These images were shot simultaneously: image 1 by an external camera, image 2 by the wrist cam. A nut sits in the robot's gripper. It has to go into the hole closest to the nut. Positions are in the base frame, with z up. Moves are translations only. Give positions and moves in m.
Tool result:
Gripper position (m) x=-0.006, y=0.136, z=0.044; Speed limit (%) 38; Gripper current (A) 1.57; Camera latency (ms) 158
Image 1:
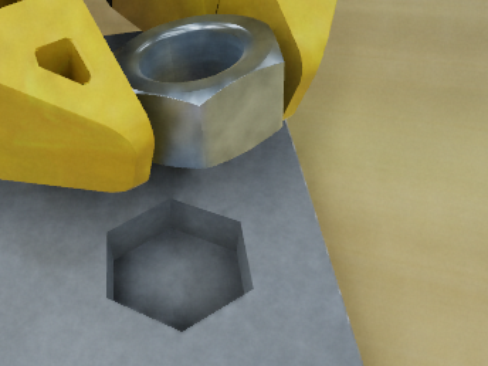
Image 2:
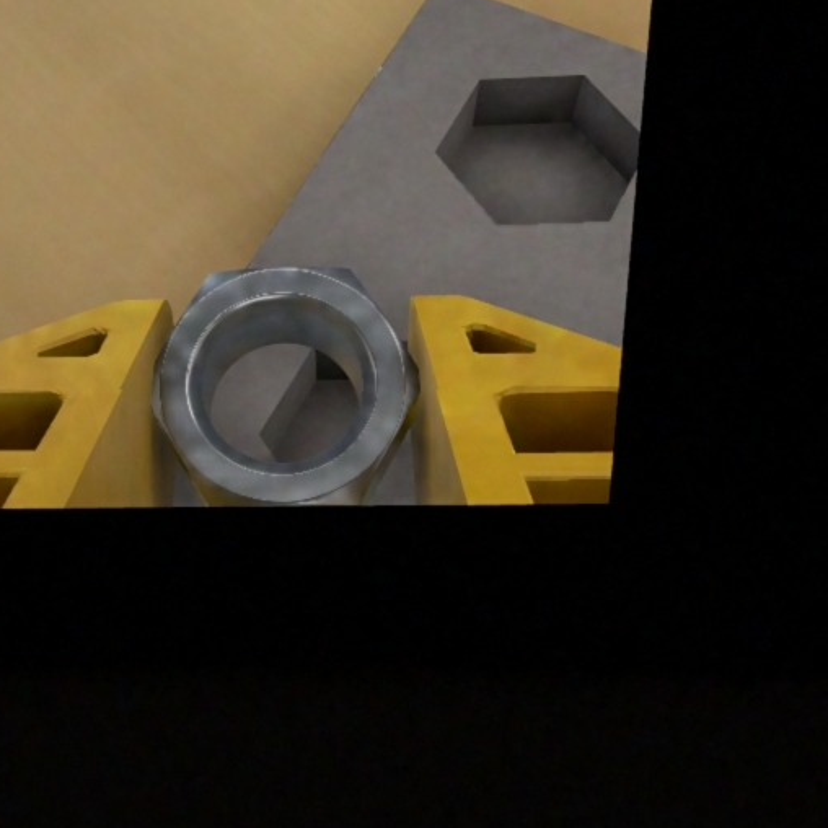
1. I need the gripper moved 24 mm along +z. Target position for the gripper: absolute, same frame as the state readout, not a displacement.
x=-0.006, y=0.136, z=0.068
